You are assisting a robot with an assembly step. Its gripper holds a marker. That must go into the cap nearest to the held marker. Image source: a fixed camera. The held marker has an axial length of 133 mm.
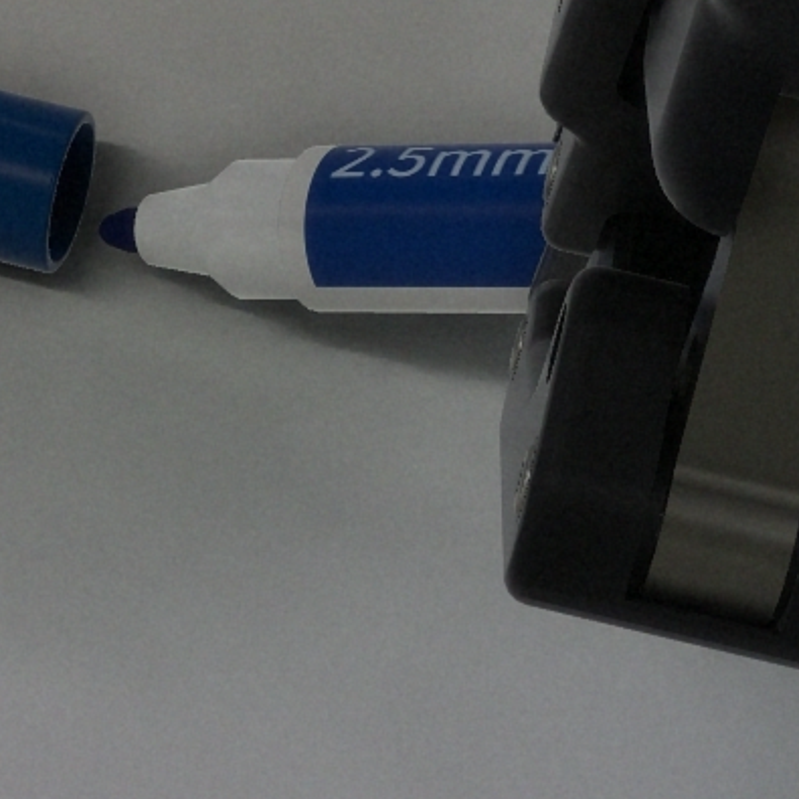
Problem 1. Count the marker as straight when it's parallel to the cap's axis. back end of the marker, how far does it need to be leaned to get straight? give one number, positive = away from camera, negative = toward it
+21°
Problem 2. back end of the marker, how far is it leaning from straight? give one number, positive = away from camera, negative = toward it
-21°
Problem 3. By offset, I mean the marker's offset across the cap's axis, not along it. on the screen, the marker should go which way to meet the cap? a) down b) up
b
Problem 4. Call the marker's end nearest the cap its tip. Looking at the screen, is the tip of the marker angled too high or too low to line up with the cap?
Too low
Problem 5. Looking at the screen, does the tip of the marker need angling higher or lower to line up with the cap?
Higher
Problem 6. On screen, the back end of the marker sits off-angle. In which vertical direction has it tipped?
Up
